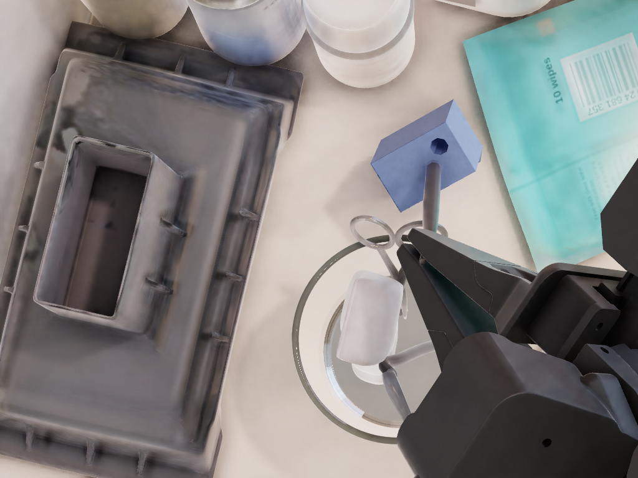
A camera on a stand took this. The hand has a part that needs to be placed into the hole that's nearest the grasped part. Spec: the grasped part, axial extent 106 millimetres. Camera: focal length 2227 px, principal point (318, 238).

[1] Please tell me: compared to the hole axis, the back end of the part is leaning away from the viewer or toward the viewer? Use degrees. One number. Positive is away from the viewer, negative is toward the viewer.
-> 1
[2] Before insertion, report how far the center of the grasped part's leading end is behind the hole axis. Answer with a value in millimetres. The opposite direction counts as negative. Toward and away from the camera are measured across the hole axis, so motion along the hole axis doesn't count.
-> 6.9
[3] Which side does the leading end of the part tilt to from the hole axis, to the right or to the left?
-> left
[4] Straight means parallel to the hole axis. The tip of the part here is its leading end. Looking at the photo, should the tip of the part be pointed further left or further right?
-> It should be pointed further right.
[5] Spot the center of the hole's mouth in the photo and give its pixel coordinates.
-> (439, 146)
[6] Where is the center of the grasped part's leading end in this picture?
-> (433, 166)
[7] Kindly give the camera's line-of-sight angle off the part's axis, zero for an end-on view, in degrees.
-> 18
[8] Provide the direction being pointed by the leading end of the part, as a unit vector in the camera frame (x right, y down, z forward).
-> [0.08, -0.33, 0.94]
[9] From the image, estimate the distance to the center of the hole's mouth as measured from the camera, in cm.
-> 85.3 cm
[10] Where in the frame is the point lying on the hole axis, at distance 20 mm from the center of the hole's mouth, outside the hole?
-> (434, 160)
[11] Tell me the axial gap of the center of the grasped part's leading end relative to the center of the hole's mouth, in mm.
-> 4.2
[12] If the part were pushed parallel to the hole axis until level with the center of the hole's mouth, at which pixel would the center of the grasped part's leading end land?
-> (434, 163)
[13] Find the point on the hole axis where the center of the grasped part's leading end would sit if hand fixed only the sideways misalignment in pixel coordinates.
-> (438, 149)
